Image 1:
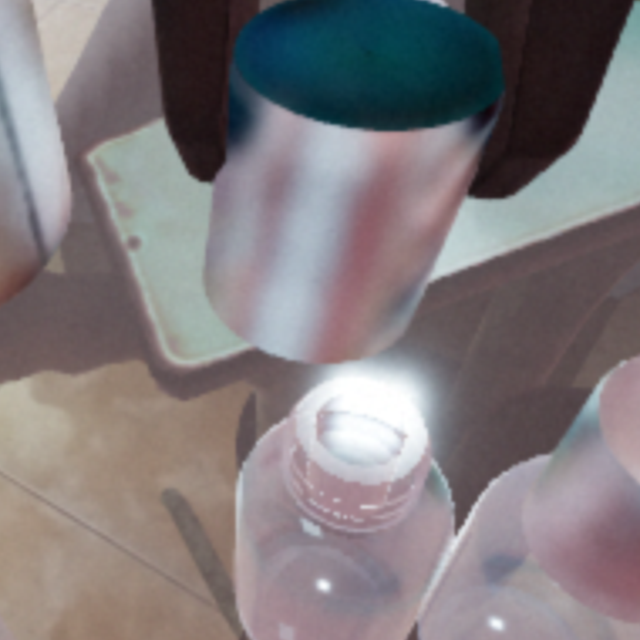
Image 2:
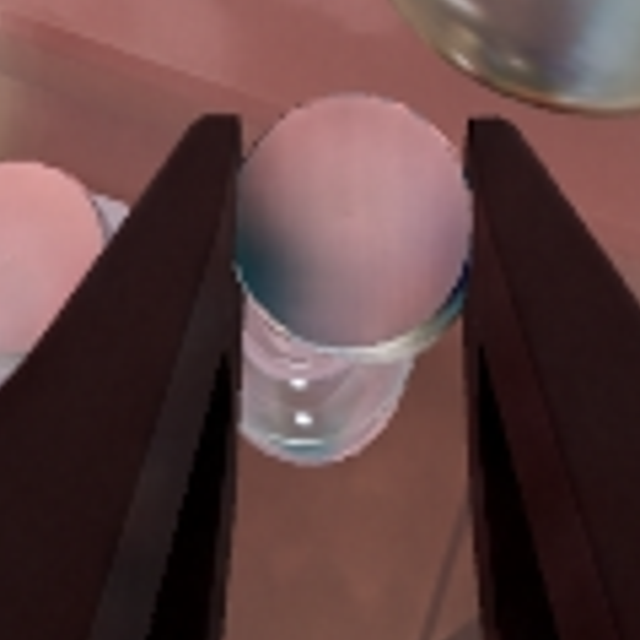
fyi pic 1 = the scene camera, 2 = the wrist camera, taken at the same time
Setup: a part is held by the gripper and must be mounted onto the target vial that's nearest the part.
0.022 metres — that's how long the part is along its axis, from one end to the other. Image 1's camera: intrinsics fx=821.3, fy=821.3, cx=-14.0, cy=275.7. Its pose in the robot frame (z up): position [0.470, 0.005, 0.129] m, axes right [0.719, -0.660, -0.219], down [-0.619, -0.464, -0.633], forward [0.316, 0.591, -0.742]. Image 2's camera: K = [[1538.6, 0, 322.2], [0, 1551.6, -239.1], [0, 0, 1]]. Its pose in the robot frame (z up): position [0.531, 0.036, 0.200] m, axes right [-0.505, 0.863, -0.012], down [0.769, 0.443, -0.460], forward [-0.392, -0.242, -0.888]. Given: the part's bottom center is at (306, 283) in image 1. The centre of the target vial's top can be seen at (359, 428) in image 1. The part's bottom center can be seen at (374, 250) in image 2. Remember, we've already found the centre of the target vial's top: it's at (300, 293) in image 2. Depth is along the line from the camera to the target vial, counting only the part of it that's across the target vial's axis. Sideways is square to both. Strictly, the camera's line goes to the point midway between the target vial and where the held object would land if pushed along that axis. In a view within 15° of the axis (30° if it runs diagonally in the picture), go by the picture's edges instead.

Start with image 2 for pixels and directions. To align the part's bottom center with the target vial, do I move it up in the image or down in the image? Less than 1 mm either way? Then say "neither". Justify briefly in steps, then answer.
Bottom at (374, 250), target vial at (300, 293)
Gap along the axis ≈ 22.1 mm
Pushed straight on, it lands at (370, 294)
Its miss has a component of 0.5 px down in the image
Scale that way ≈ 11.39 px/mm
Offset = 0.5 / 11.39 = 0.0 mm
Answer: neither
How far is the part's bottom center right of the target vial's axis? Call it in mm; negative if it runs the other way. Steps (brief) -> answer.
Bottom at (374, 250), target vial at (300, 293)
Gap along the axis ≈ 22.1 mm
Pushed straight on, it lands at (370, 294)
Its miss has a component of 69.6 px right
Scale that way ≈ 10.8 px/mm
Offset = 69.6 / 10.8 = 6.4 mm
Answer: 6.4
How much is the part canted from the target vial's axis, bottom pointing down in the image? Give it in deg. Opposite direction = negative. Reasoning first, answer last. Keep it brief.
Bottom at (374, 250)
20 mm back along its center line: (351, 222)
If it were straight, that would be at (380, 197)
The difference has a component of 24.3 px down in the image
At about 15.13 px/mm, that's 24.3 / 15.13 = 1.6 mm
Its rear end leans asin(1.6 / 20) = 5° that way, so its bottom points up in the image
Answer: -5
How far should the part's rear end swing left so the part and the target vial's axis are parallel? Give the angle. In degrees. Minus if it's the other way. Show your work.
Bottom at (374, 250)
20 mm back along its center line: (351, 222)
If it were straight, that would be at (380, 197)
The difference has a component of 28.3 px left
At about 14.7 px/mm, that's 28.3 / 14.7 = 1.9 mm
Its rear end leans asin(1.9 / 20) = 5° that way, so its bottom points right
Answer: -5
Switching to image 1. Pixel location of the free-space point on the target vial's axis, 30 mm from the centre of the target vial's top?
(407, 224)
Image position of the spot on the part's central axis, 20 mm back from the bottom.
(360, 76)
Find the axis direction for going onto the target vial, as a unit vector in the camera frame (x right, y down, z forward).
[0.22, 0.63, 0.74]
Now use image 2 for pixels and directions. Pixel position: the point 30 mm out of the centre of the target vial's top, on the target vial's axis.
(291, 231)
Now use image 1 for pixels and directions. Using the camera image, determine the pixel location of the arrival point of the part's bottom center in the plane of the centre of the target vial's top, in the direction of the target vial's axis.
(291, 418)
